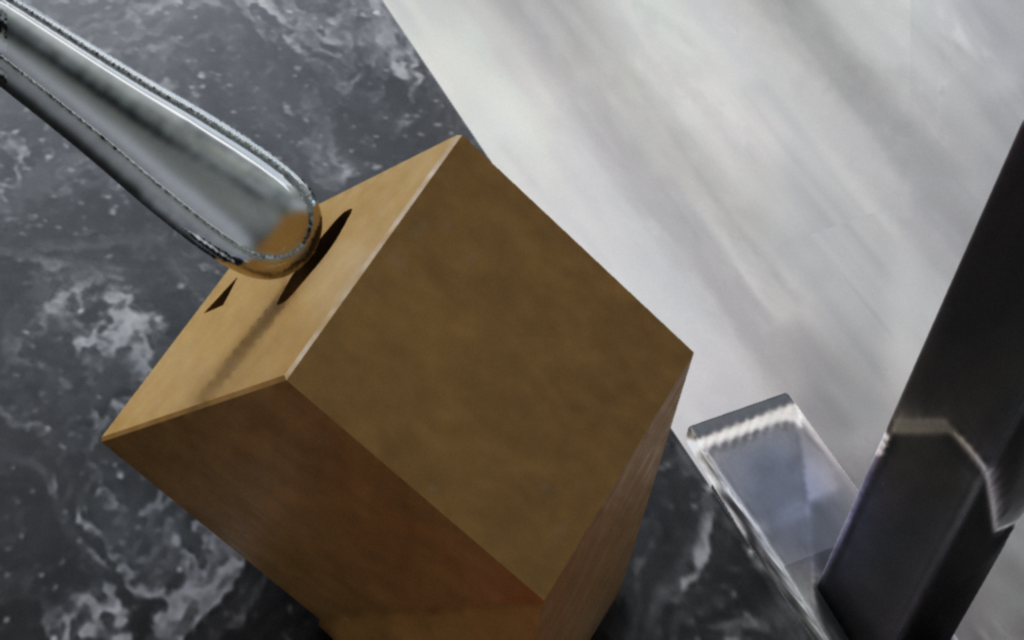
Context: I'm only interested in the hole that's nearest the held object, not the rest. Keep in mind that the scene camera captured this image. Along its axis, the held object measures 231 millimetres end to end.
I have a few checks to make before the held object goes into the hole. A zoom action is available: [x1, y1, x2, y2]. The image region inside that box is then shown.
[0, 0, 540, 540]
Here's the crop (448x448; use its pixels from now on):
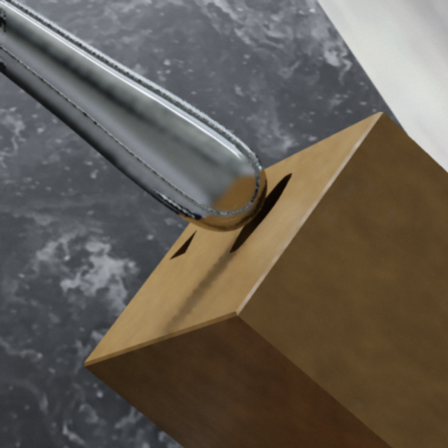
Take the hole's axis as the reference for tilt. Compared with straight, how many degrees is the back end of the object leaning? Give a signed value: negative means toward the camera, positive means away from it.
+4°
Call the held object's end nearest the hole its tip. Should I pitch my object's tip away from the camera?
Yes.
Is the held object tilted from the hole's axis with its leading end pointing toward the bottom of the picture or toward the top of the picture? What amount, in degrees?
Up, 6 deg
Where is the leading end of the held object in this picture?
[259, 210]
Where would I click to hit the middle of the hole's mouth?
[261, 212]
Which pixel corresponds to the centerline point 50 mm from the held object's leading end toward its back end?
[59, 70]
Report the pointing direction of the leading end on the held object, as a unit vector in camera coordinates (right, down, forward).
[0.79, 0.56, 0.24]
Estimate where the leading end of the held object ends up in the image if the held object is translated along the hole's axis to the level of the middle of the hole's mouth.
[261, 212]
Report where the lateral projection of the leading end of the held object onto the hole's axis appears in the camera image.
[259, 210]
